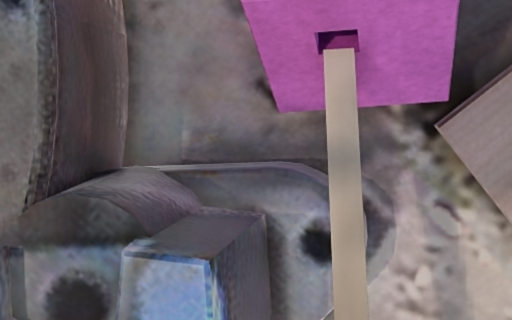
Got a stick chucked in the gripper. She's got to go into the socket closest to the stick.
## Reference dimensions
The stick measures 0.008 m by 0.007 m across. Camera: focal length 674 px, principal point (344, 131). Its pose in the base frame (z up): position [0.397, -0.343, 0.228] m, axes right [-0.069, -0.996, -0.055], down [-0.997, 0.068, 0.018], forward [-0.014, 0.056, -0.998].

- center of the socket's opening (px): (337, 42)
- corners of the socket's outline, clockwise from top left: (314, 32), (357, 29), (359, 51), (318, 54)
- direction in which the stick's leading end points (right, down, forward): [-0.05, -0.96, 0.27]
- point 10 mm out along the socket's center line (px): (338, 74)
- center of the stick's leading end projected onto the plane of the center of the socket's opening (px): (339, 46)
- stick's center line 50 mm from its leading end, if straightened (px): (346, 234)
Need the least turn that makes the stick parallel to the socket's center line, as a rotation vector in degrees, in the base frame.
[0, 12, 0]
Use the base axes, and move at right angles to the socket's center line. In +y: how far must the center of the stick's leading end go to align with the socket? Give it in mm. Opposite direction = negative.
0
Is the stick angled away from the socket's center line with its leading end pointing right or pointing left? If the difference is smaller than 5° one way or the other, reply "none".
none
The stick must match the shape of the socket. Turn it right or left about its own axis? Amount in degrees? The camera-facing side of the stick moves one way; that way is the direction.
left, 2°
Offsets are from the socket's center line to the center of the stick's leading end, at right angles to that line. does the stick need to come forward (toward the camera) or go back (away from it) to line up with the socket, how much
forward, 2 mm
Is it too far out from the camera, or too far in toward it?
Too far out from the camera, 2 mm.
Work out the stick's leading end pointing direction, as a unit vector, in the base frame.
[0.96, 0.00, -0.28]
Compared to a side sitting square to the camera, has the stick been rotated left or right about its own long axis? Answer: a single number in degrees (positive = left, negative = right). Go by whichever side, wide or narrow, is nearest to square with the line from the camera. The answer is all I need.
2
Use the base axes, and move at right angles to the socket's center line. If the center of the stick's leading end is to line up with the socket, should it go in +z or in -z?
+z
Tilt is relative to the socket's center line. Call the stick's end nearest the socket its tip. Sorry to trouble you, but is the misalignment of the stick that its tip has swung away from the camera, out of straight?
No
